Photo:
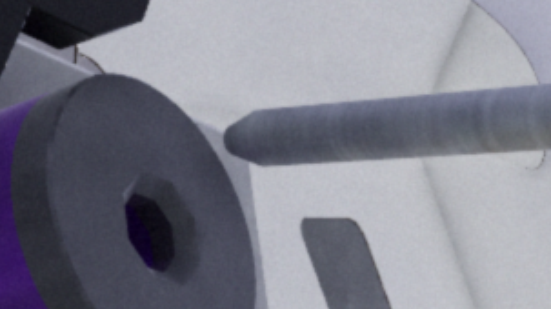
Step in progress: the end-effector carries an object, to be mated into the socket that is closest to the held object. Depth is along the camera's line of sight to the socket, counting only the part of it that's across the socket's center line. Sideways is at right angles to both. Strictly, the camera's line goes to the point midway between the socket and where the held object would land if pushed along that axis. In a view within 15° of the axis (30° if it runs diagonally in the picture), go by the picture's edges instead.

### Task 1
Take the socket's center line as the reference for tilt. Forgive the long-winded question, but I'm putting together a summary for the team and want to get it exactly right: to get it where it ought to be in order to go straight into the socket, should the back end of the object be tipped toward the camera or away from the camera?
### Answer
Away
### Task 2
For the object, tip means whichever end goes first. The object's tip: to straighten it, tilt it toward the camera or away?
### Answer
Toward, by 19°.
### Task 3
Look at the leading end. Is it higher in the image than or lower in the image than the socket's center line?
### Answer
higher
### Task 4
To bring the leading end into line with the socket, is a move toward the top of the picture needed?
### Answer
no
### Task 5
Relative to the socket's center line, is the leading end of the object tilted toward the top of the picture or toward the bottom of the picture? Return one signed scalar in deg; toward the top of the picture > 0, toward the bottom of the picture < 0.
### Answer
10
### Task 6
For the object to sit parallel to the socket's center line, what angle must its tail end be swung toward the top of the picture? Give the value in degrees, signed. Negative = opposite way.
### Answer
10
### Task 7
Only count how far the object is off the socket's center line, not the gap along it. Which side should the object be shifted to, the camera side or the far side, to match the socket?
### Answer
The camera side, 8 mm.
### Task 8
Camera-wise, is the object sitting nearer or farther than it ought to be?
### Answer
farther
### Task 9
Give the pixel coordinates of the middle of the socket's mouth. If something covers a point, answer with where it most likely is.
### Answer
(162, 228)
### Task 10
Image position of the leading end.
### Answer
(233, 140)
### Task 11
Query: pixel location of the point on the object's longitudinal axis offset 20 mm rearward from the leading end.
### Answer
(393, 128)
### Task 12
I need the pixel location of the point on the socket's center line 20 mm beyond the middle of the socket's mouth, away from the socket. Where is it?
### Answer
(354, 167)
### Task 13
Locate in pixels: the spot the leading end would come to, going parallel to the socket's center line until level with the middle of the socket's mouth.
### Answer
(185, 156)
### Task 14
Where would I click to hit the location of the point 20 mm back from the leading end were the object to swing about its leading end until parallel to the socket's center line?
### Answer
(424, 76)
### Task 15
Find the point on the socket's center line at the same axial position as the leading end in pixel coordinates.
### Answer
(211, 213)
